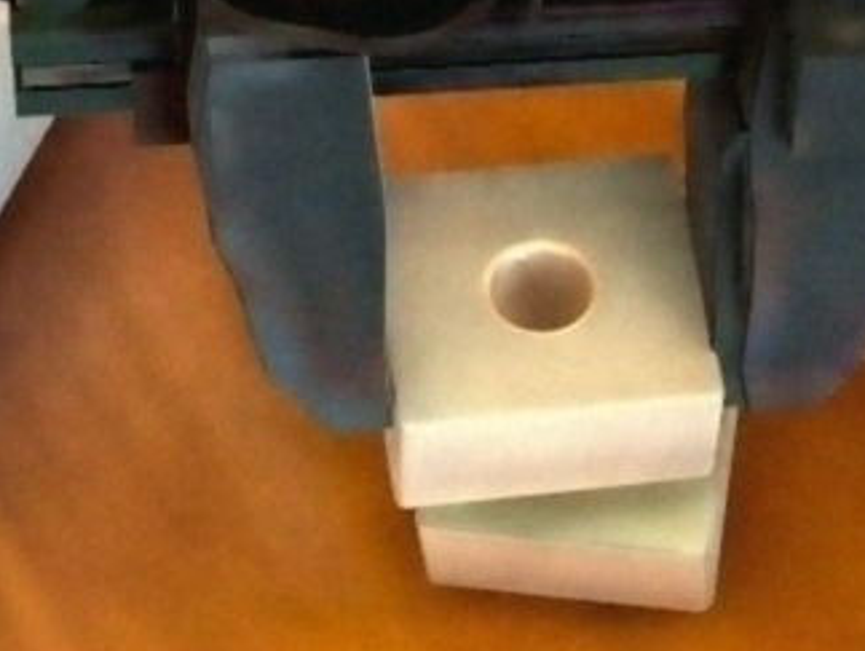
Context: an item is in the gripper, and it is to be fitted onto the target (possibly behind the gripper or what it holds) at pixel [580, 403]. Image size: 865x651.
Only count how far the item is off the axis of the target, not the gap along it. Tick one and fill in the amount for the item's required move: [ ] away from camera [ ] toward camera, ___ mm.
Toward camera, 1.1 mm
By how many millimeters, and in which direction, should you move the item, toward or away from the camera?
1.1 mm toward the camera
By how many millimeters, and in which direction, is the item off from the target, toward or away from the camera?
1.1 mm away from the camera
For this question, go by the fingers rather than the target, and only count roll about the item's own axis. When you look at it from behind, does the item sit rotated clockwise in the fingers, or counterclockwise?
counterclockwise
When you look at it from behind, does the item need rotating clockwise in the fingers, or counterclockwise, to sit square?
clockwise
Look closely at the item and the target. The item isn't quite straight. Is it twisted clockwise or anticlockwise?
anticlockwise
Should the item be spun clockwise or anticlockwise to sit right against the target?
clockwise
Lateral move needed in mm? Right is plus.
4.3 mm
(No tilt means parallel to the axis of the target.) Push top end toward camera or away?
toward
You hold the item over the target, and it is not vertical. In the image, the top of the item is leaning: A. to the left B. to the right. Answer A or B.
B
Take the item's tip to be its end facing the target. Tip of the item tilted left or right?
Left
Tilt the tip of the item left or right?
Right
